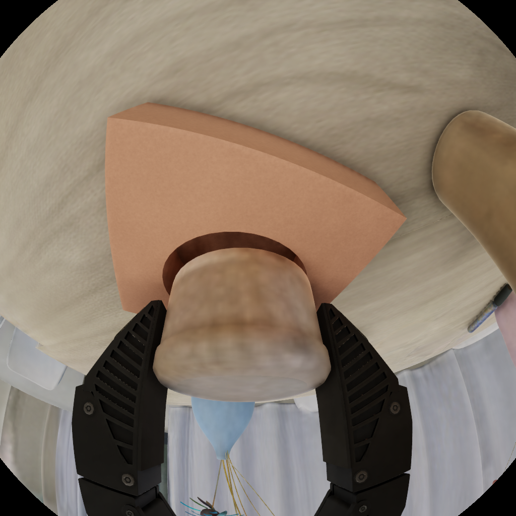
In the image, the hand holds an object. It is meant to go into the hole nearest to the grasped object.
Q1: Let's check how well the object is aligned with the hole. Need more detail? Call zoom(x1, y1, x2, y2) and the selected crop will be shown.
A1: zoom(80, 140, 350, 410)
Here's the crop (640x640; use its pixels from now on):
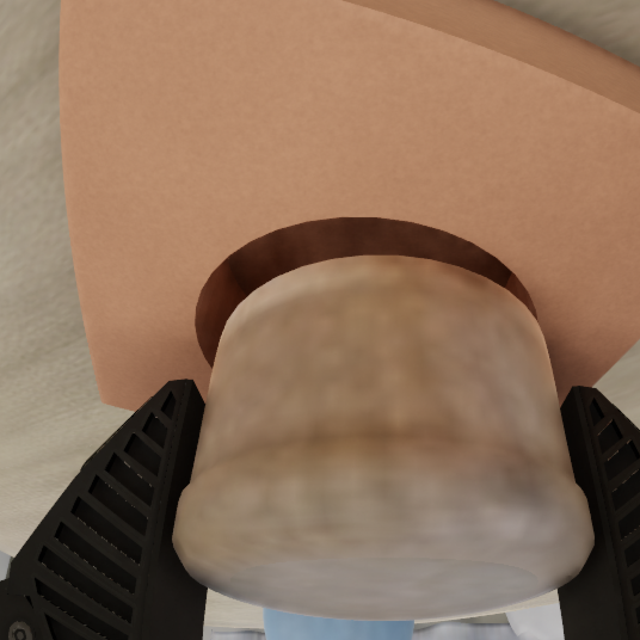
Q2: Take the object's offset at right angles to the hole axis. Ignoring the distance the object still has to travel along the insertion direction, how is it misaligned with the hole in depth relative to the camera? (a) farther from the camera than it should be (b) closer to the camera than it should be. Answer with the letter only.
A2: a
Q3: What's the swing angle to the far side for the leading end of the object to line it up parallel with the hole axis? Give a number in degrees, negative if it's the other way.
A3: -1
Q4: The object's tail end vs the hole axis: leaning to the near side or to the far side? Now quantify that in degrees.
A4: 1° to the near side
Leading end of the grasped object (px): (382, 373)
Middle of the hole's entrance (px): (365, 353)
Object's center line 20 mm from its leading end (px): (382, 465)
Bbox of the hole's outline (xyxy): [195, 218, 537, 434]
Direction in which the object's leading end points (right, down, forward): [-0.04, -0.70, 0.72]
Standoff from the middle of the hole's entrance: 2 mm
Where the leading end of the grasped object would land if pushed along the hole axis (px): (382, 365)
